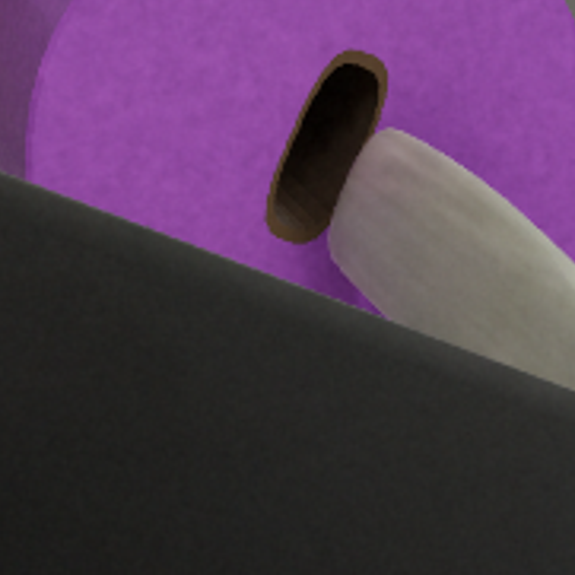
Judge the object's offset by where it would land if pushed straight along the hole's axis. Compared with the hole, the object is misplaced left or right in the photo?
Right
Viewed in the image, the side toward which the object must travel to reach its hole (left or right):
Left
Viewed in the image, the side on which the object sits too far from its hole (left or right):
Right
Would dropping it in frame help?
No
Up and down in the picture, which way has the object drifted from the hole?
Down
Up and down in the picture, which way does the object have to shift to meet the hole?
Up
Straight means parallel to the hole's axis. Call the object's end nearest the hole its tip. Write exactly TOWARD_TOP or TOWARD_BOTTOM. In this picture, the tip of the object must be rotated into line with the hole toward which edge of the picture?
TOWARD_BOTTOM
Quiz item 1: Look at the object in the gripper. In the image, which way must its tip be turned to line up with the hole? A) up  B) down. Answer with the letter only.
B
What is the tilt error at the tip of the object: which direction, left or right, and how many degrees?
Left, 4°
